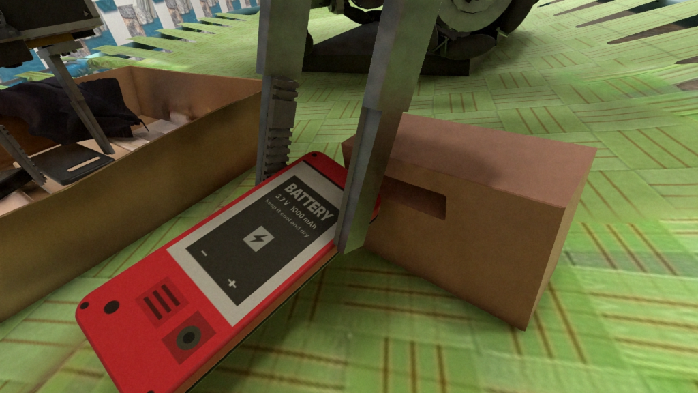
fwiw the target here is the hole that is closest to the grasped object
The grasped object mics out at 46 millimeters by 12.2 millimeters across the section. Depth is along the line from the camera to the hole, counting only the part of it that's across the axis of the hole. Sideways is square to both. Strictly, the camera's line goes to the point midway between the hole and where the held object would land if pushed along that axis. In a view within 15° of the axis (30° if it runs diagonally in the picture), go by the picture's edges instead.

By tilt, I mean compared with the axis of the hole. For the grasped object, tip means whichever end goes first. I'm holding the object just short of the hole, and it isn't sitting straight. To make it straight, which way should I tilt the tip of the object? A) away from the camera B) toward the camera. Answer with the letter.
A
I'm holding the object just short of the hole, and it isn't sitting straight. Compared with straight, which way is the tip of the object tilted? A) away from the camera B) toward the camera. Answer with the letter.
B
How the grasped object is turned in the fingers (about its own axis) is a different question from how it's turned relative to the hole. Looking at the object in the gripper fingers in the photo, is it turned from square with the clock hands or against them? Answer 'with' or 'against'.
with
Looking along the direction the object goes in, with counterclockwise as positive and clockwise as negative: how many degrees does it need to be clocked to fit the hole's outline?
19°
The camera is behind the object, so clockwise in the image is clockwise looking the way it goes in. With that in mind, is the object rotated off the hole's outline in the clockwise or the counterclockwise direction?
It's rotated off in the clockwise direction.
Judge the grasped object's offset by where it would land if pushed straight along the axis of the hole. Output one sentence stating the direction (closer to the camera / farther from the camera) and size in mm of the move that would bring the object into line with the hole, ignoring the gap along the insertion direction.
Move it 18.4 mm closer to the camera.
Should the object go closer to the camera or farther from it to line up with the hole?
Closer
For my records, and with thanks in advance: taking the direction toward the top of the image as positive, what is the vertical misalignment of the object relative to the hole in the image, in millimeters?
+18.8 mm
